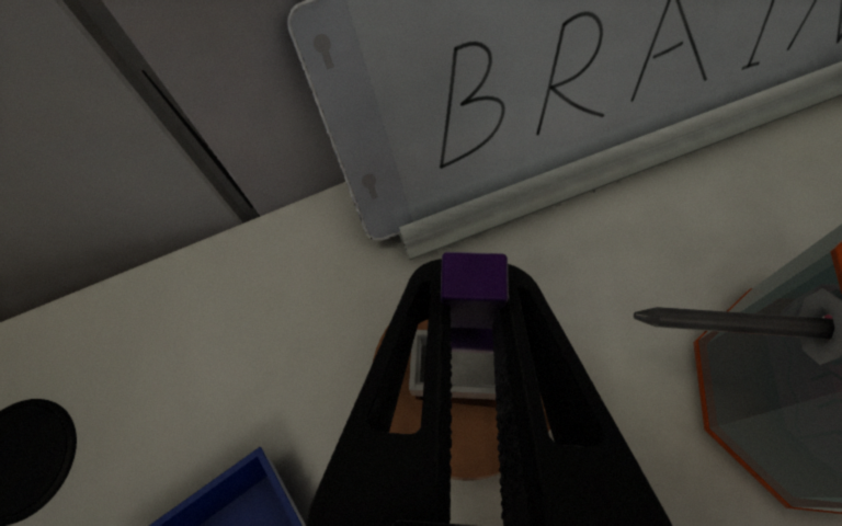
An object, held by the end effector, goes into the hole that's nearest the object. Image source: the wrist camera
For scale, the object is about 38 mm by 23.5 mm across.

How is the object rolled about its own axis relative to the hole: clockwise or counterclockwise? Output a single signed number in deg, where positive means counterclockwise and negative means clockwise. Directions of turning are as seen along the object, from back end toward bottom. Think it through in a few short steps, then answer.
Across its bottom, its midline runs from (413, 366) to (507, 370)
Matched to the hole, that would run from (413, 364) to (507, 373)
So it's rolled about 4° counterclockwise
So: +4
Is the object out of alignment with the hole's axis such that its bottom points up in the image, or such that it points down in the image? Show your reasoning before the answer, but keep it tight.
Bottom at (459, 368)
50 mm back along its center line: (464, 339)
If it were straight, that would be at (458, 332)
The difference has a component of 7.3 px down in the image
At about 3.09 px/mm, that's 7.3 / 3.09 = 2.4 mm
Its back end leans asin(2.4 / 50) = 3° that way, so its bottom points up in the image
So: up
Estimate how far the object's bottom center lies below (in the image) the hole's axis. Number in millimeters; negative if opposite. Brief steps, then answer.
Bottom at (459, 368), hole at (464, 374)
Gap along the axis ≈ 7.2 mm
Pushed straight in, it lands at (460, 372)
Its miss has a component of 1.6 px up in the image
Scale that way ≈ 2.4 px/mm
Offset = 1.6 / 2.4 = 0.7 mm
So: -0.7
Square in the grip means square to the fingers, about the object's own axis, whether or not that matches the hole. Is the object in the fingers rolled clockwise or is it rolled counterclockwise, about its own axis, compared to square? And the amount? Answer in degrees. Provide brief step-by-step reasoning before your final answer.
Across its bottom, its midline runs from (413, 366) to (507, 370)
Square in the fingers, that would run from (413, 366) to (507, 371)
So it's rolled about 1° counterclockwise
So: counterclockwise, 1°
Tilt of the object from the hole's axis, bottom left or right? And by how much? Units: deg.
left, 2°
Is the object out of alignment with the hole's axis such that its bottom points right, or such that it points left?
left
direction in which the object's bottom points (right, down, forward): [0.04, 0.38, 0.92]
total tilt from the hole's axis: 3°
